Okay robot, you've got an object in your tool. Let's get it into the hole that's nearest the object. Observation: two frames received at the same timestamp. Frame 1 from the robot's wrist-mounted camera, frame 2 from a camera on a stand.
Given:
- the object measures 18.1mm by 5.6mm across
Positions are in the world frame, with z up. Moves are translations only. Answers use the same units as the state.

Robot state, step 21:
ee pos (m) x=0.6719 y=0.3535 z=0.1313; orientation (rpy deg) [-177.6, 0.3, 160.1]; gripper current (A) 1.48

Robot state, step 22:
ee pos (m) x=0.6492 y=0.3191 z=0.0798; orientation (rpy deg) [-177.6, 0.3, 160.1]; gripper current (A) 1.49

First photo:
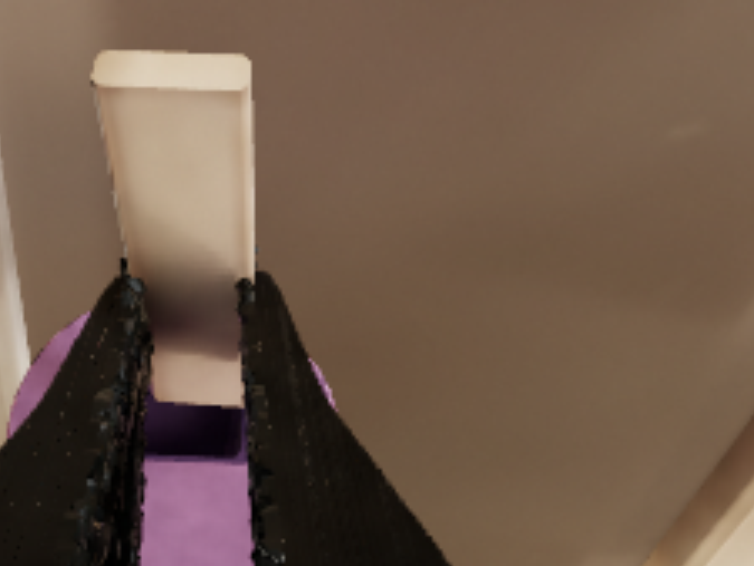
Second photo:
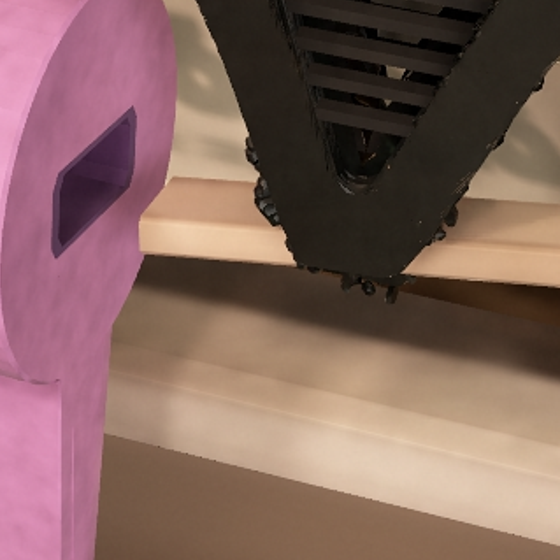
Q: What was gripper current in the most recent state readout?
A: 1.49 A
